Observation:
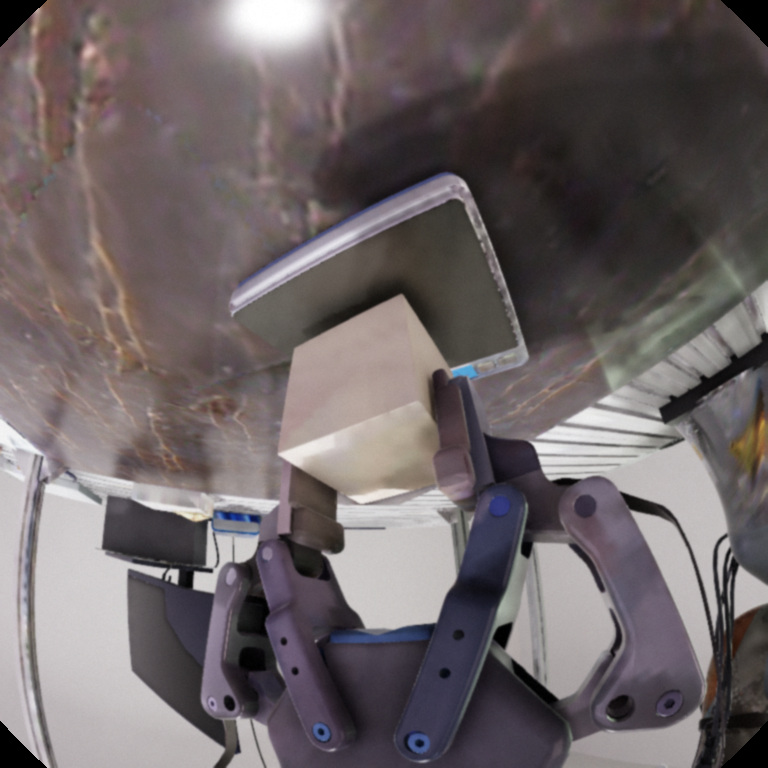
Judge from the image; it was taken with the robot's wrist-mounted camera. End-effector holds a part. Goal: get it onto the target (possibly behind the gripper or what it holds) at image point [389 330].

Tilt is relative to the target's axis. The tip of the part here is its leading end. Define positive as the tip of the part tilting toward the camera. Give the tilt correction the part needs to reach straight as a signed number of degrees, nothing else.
12
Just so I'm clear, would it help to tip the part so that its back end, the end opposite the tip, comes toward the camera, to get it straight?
No
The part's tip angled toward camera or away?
away
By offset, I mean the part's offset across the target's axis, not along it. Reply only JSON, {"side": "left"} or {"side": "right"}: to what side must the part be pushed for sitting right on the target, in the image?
{"side": "right"}
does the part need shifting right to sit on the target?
yes
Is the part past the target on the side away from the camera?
Yes
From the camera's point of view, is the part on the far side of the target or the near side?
The far side
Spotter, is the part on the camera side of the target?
No
